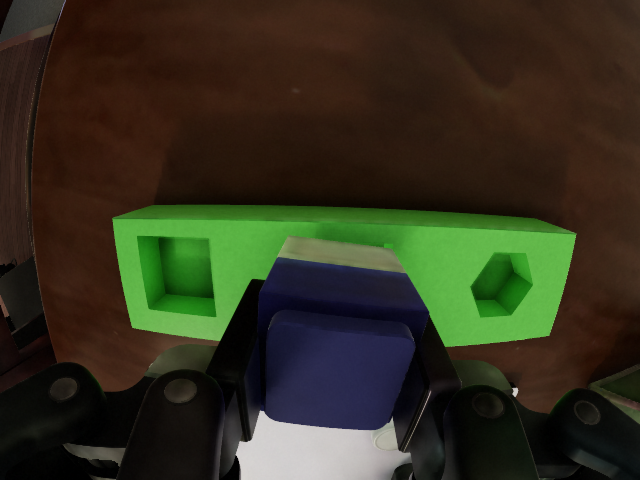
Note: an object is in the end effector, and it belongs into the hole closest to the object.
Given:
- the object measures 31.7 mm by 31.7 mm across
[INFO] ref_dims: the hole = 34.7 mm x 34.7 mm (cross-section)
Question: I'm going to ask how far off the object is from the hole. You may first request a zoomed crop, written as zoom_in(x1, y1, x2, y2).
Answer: zoom_in(140, 110, 480, 450)
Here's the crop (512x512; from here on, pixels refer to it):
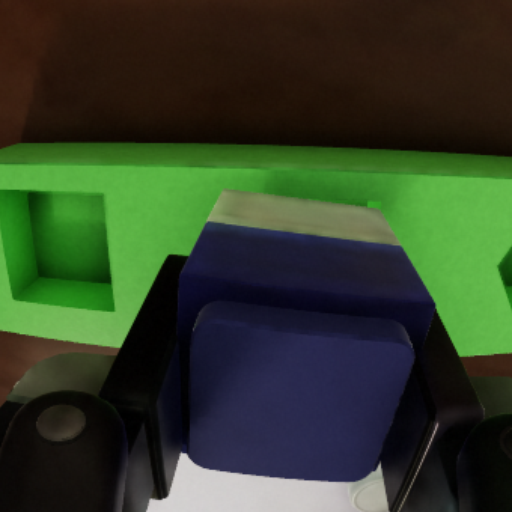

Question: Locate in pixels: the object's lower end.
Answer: (291, 270)

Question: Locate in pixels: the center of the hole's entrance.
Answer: (308, 265)

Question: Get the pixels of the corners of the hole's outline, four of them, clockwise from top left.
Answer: (240, 197), (381, 201), (367, 324), (239, 321)

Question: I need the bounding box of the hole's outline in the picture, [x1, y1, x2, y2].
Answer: [239, 197, 381, 324]

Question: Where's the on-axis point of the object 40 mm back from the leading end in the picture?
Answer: (292, 397)

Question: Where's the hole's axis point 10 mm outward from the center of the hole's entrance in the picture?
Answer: (310, 282)

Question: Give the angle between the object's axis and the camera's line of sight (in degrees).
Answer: 25.4°

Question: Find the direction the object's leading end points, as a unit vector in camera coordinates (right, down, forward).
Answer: [0.04, -0.28, 0.96]

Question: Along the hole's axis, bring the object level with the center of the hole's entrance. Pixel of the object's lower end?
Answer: (290, 238)

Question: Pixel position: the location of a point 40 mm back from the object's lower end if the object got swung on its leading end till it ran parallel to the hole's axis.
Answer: (294, 392)

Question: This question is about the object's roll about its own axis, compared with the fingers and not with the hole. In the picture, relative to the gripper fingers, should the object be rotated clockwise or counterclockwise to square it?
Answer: It should be rotated counterclockwise.

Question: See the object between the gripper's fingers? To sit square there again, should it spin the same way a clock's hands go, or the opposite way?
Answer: It should spin the opposite way to a clock's hands, by 3.0°.

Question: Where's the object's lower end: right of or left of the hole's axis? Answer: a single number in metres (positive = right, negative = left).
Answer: -0.0039

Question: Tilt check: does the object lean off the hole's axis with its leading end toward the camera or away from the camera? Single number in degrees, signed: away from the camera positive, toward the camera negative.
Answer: -1.3

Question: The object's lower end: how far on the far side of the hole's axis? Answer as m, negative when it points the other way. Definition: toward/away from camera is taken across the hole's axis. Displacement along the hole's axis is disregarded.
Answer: -0.0076

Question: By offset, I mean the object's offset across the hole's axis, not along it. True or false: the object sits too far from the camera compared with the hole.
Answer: False

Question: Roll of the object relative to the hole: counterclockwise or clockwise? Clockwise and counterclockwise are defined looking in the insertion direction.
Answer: clockwise

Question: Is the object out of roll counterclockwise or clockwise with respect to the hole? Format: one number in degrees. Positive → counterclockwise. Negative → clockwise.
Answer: -5.8

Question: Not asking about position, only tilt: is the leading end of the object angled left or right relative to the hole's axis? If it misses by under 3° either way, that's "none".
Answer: none

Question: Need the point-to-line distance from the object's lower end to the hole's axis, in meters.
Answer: 0.0085 m
